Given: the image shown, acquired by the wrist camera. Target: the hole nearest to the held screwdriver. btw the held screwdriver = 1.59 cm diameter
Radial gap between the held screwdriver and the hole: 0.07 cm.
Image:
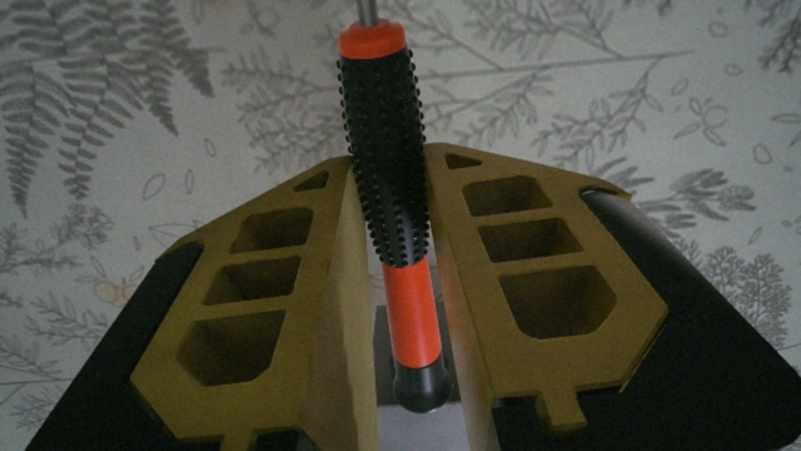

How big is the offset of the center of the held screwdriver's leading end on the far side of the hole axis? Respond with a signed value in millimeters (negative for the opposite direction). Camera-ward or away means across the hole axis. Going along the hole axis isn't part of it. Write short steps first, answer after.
Leading end at [423, 389], hole at [418, 363]
Gap along the axis ≈ 0.5 mm
Pushed straight in, it lands at [423, 391]
Its miss has a component of 27.9 px towards the camera
Scale that way ≈ 2.92 px/mm
Offset = 27.9 / 2.92 = 9.6 mm
So: -9.6
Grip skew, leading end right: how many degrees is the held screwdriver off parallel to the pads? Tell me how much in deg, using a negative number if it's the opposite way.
0
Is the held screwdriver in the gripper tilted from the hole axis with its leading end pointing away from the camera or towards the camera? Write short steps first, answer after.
Leading end at [423, 389]
50 mm back along its center line: [401, 245]
If it were straight, that would be at [399, 238]
The difference has a component of 7.3 px towards the camera
At about 2.76 px/mm, that's 7.3 / 2.76 = 2.6 mm
Its back end leans asin(2.6 / 50) = 3° that way, so its leading end points away from the camera
So: away
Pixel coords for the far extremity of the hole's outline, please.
[414, 341]
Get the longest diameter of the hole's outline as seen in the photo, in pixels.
61 px
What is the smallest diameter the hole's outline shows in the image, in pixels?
47 px
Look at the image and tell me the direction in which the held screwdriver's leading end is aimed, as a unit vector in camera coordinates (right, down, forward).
[0.11, 0.79, 0.60]
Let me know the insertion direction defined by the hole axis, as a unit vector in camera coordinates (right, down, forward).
[0.13, 0.82, 0.55]
